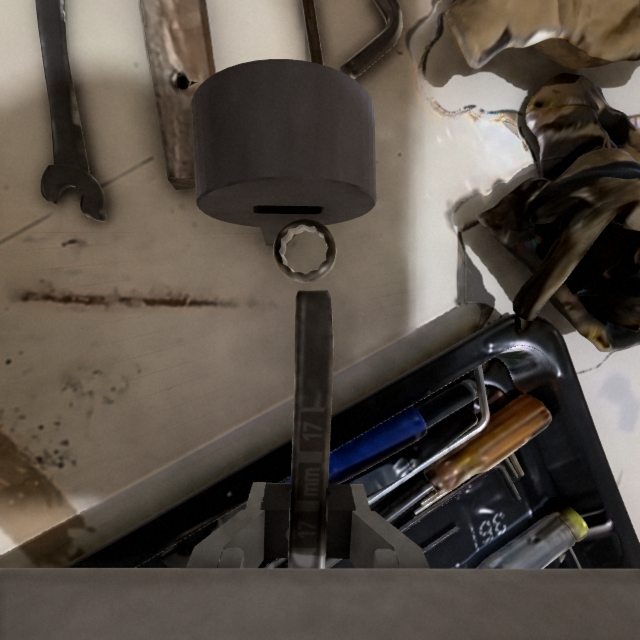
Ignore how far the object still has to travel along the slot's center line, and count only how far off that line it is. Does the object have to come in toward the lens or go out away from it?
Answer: in

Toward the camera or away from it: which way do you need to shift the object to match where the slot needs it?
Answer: Toward

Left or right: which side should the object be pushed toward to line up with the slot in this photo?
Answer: left

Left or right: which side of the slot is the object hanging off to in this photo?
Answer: right

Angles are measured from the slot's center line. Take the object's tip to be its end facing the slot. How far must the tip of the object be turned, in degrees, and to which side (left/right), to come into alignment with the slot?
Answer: 4 degrees, left

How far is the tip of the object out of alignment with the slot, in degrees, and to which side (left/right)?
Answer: 4 degrees, right

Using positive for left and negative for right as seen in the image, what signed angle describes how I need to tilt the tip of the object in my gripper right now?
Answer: 4°
